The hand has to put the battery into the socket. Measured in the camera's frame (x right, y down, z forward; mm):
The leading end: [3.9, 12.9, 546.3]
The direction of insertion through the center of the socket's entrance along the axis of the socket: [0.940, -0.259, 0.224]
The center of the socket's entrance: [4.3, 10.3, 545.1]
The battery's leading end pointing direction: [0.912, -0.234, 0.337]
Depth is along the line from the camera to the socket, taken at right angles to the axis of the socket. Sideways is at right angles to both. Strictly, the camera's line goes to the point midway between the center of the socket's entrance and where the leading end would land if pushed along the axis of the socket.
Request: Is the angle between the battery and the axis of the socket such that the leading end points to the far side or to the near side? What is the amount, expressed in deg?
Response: 7° to the far side
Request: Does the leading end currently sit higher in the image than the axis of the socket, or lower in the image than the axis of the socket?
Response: lower
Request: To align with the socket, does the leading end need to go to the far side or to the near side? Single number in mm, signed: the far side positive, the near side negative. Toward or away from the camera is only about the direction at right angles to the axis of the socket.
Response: -1.5
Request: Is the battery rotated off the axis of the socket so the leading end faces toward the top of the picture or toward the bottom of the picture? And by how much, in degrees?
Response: 1° down
